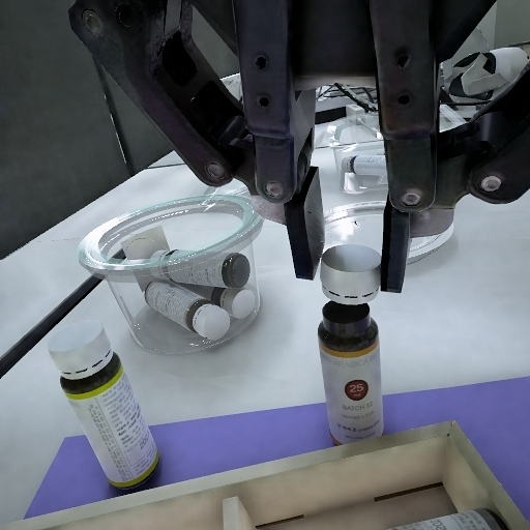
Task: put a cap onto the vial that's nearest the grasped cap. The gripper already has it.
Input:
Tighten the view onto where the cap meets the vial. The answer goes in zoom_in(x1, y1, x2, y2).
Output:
zoom_in(300, 230, 410, 340)
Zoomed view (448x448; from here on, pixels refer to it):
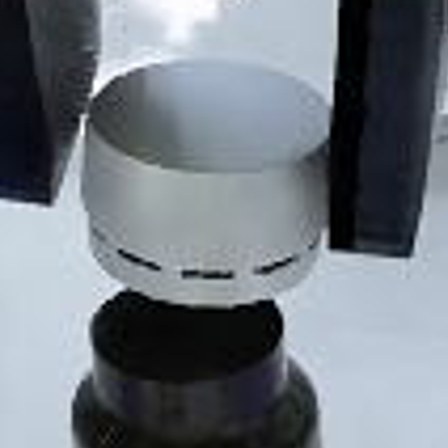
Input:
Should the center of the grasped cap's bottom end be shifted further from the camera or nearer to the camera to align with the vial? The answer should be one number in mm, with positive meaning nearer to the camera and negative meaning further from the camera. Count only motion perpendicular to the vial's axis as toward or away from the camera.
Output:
-3
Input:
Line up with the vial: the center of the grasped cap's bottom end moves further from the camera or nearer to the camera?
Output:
further
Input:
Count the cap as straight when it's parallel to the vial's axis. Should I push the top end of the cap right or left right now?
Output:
Left
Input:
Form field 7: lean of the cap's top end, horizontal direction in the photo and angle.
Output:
Right, 6°
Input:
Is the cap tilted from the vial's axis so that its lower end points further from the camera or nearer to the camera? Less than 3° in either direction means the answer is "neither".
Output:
neither
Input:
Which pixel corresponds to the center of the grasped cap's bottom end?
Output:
(203, 241)
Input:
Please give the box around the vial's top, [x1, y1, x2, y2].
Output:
[88, 274, 283, 382]
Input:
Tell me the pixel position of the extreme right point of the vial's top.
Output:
(284, 319)
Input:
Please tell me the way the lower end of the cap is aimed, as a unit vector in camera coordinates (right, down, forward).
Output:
[0.06, 0.87, 0.49]
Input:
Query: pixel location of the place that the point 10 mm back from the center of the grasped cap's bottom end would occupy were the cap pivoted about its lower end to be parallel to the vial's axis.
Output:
(194, 144)
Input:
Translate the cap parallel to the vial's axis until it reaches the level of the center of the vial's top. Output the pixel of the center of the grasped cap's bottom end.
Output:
(211, 340)
